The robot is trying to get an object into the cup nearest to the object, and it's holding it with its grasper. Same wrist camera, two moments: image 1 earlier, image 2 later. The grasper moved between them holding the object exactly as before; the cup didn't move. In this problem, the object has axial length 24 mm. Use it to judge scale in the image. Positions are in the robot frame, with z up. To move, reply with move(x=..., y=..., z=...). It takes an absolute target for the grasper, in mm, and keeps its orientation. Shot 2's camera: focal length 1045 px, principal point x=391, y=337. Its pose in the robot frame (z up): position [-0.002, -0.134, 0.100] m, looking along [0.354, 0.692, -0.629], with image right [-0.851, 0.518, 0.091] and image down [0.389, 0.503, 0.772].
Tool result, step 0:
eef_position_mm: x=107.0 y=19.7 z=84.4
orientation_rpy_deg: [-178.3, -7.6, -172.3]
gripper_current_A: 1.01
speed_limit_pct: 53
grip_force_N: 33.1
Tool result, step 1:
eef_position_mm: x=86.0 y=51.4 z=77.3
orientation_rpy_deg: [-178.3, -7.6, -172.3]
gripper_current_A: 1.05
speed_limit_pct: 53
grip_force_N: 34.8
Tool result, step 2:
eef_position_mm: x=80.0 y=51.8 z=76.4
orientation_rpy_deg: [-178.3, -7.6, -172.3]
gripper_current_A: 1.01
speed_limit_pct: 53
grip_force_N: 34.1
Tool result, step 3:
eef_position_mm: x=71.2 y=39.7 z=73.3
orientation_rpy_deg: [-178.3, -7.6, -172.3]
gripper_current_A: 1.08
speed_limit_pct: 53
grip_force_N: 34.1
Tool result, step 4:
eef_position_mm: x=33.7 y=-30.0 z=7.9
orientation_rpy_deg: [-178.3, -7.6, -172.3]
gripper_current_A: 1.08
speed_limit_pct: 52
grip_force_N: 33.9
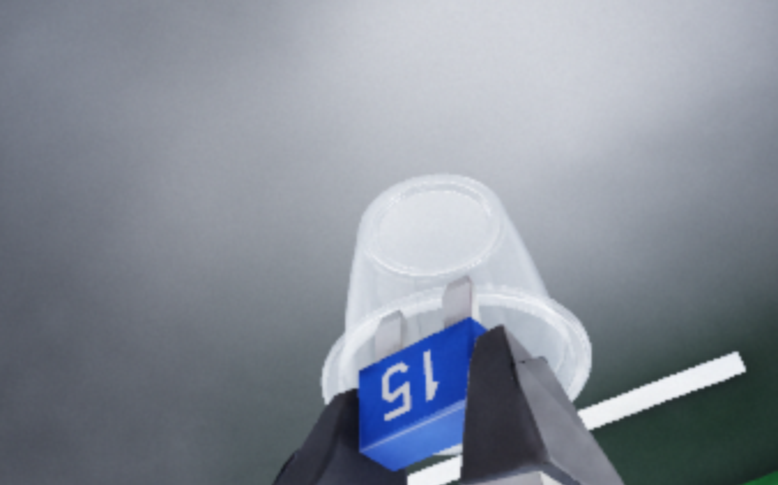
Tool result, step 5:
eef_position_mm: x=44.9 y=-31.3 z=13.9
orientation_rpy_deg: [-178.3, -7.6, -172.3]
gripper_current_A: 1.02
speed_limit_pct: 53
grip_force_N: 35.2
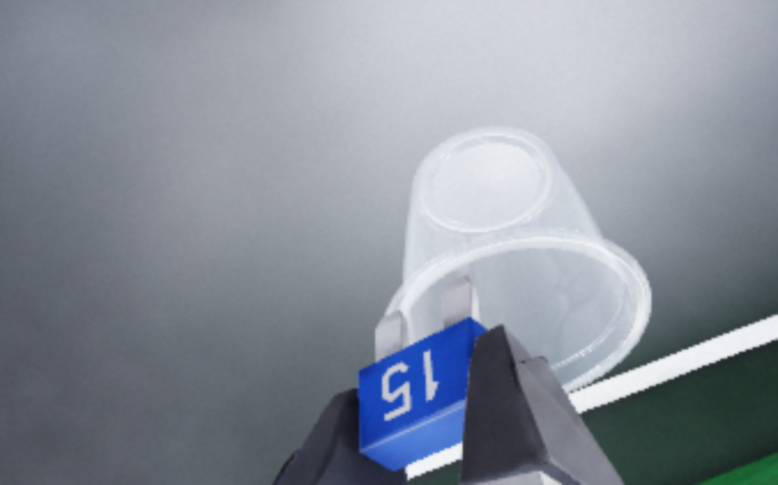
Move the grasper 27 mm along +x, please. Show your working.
Now at x=44.9 y=-31.3 z=13.9
Move by x=27.0 y=0.0 z=0.0
x: 44.9 + 27.0 = 71.9
y: -31.3 + 0.0 = -31.3
z: 13.9 + 0.0 = 13.9
Answer: move(x=71.9, y=-31.3, z=13.9)

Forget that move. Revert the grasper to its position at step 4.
move(x=33.7, y=-30.0, z=7.9)

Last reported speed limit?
53%
